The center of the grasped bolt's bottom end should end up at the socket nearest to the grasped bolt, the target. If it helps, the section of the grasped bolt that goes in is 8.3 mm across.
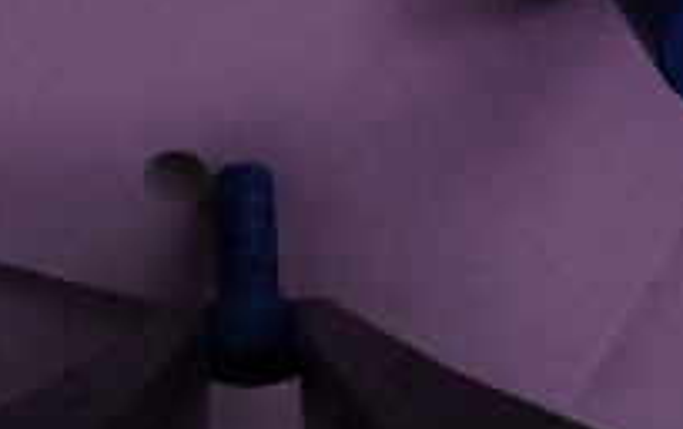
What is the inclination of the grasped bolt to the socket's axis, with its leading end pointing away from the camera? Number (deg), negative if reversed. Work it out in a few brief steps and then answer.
If it were straight, the grasped bolt would be seen about 34° from end-on
It's seen about 60° from end-on
Its back end leans 60 - 34 = 26° away from the camera, so its leading end points toward the camera
Answer: -26
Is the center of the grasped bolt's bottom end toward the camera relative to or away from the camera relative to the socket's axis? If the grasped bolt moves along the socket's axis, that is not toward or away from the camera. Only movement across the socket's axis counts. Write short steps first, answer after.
Leading end at [244, 176], socket at [175, 177]
Gap along the axis ≈ 3.2 mm
Pushed straight in, it lands at [243, 164]
Its miss has a component of 13.4 px toward the camera
Scale that way ≈ 5.83 px/mm
Offset = 13.4 / 5.83 = 2.3 mm
Answer: toward
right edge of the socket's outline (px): [206, 177]
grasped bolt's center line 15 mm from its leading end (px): [250, 274]
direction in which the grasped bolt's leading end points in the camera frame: [-0.05, -0.79, 0.61]
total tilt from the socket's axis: 26°
